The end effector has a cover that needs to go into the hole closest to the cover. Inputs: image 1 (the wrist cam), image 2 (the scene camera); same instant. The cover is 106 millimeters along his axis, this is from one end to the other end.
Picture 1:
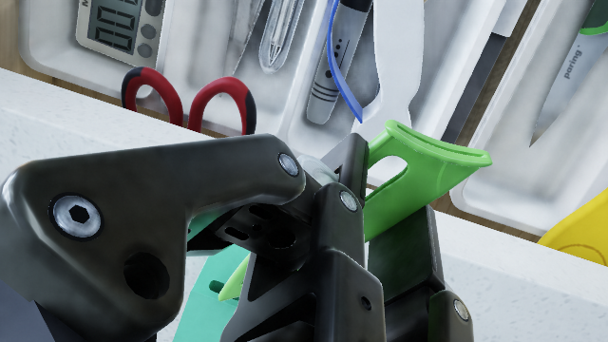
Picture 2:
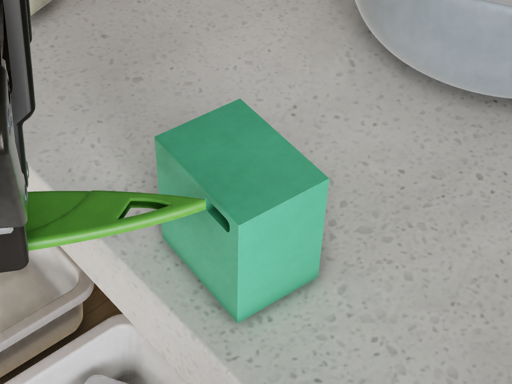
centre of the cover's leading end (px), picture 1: (220, 297)
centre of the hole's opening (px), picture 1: (228, 291)
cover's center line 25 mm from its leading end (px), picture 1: (269, 266)
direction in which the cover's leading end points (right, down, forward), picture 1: [-0.74, 0.53, 0.40]
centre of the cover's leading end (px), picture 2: (205, 204)
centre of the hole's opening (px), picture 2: (216, 215)
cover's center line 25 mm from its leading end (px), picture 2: (131, 209)
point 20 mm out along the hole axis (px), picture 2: (168, 239)
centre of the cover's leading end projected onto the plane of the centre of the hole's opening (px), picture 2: (219, 197)
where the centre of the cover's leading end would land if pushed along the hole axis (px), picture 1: (216, 307)
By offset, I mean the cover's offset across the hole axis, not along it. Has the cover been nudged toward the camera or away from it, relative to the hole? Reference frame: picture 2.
Toward it
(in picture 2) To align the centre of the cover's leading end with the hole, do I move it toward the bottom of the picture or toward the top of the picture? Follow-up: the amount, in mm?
down, 5.1 mm
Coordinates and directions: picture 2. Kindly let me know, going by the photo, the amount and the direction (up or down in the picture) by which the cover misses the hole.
Up, 5.1 mm
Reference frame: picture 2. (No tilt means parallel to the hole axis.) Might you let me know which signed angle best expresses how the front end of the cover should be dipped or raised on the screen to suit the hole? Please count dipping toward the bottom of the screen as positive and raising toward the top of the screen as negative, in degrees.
-22°
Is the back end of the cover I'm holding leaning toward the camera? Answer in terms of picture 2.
No.
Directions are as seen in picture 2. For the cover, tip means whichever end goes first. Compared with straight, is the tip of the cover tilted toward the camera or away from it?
The tip is tilted 16° toward the camera.
